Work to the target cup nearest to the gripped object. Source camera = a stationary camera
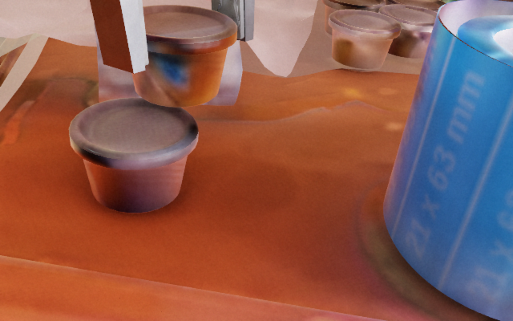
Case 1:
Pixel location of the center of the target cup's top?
(135, 123)

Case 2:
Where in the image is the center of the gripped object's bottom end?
(177, 90)

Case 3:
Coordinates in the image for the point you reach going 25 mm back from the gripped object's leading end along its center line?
(177, 22)

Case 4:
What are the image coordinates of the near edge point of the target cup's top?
(132, 157)

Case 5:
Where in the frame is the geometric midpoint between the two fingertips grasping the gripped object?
(183, 48)

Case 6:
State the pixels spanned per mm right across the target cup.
3.2

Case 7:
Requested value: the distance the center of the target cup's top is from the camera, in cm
17.6 cm

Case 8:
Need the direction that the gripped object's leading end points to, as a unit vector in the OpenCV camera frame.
[-0.08, 0.85, 0.52]

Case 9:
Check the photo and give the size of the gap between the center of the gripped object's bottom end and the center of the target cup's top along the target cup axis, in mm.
1.3 mm

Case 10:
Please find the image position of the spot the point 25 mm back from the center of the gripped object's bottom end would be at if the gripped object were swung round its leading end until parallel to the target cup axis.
(178, 23)

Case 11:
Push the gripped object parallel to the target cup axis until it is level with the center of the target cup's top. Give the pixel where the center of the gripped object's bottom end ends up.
(177, 93)

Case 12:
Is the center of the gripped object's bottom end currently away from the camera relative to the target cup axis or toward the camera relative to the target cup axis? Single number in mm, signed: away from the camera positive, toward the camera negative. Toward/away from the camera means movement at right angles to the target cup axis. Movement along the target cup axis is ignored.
23.2

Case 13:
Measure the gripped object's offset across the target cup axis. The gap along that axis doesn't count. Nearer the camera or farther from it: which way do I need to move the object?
Nearer the camera.

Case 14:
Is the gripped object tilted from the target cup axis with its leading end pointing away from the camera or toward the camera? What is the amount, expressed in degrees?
toward, 1°

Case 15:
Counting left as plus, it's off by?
-14.2 mm

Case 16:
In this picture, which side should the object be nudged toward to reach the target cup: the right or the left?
It should be nudged toward the left.

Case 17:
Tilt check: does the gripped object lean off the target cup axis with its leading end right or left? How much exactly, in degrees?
right, 1°
